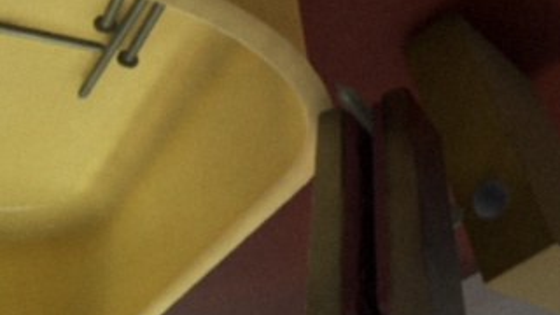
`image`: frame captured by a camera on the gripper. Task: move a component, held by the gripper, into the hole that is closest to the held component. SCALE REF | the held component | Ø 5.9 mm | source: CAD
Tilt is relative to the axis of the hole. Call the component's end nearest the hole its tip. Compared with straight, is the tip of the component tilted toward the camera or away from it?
The tip is tilted 7.3° away from the camera.
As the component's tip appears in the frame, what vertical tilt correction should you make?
Tip tilted up
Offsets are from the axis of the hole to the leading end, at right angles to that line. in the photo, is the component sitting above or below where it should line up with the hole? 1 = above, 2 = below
2
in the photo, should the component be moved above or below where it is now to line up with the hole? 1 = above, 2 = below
1
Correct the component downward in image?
No
